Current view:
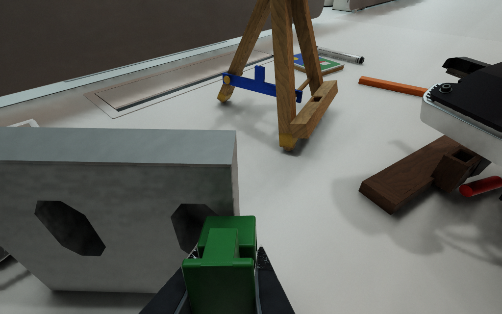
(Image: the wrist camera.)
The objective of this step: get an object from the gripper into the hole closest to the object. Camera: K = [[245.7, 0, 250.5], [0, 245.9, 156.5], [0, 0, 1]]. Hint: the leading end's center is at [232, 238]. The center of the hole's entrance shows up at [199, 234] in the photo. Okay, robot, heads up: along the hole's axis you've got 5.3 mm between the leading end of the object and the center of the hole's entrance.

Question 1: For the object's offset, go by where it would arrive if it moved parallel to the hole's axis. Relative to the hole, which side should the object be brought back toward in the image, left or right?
Left
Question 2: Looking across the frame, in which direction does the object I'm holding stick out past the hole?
To the right.
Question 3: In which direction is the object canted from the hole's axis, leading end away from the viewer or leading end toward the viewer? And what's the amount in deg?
Away, 13 degrees
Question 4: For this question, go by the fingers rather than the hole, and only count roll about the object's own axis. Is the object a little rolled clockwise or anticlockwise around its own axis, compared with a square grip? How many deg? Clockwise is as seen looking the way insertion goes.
Anticlockwise, 3 degrees
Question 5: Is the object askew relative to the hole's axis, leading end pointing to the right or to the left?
Right
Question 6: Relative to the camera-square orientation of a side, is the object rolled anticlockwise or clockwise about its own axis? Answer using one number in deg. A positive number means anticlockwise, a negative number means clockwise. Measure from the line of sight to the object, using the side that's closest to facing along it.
10
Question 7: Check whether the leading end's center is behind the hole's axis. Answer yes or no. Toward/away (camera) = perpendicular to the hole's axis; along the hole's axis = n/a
No
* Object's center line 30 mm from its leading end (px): [224, 301]
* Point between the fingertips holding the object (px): [230, 258]
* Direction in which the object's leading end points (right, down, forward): [0.03, -0.43, 0.90]
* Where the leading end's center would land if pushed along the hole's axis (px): [233, 228]
